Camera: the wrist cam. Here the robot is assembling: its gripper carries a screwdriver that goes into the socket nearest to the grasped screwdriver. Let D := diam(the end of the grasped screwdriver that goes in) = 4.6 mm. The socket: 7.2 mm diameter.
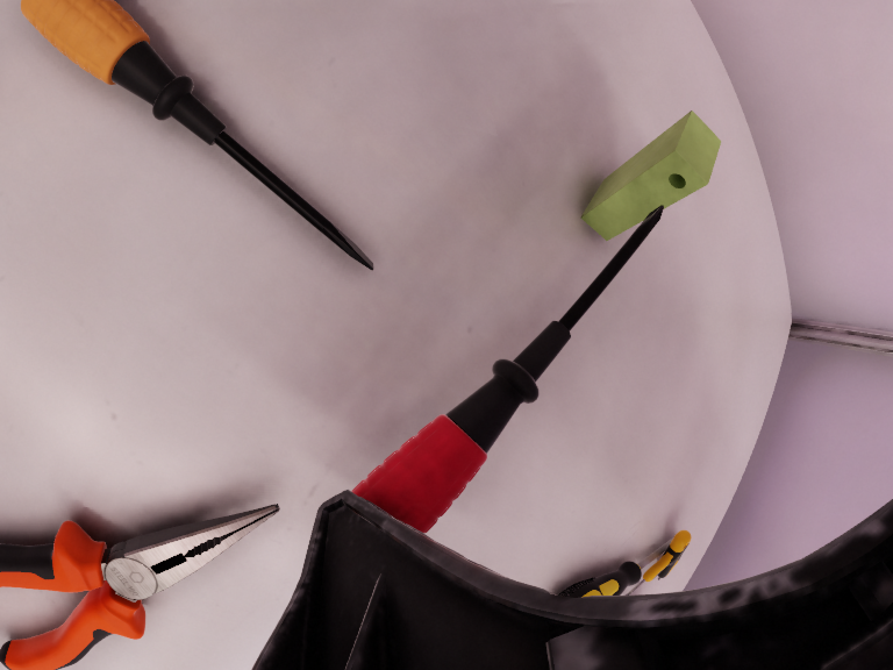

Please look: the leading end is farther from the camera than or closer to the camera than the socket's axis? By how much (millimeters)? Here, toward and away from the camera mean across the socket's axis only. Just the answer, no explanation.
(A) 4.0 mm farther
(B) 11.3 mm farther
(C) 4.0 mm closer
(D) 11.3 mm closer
A
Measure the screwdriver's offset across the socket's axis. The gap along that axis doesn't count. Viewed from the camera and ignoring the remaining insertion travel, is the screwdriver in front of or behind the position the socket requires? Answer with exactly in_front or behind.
behind
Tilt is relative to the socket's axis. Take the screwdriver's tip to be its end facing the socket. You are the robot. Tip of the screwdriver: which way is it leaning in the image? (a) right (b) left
a
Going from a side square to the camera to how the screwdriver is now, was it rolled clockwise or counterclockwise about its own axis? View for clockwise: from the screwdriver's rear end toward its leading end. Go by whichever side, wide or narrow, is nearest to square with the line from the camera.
Clockwise
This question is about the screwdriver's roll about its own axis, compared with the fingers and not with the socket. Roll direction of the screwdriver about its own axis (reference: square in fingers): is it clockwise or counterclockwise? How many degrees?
Can't tell exactly from this view: probably between 15 degrees clockwise and 17 degrees counterclockwise. I'd look again from closer, or from another side.
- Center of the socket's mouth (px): (677, 181)
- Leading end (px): (662, 206)
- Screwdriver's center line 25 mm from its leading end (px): (631, 246)
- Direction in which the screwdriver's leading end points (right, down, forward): [0.69, -0.70, 0.18]
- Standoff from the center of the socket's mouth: 12.6 mm
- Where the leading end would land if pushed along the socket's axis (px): (671, 186)
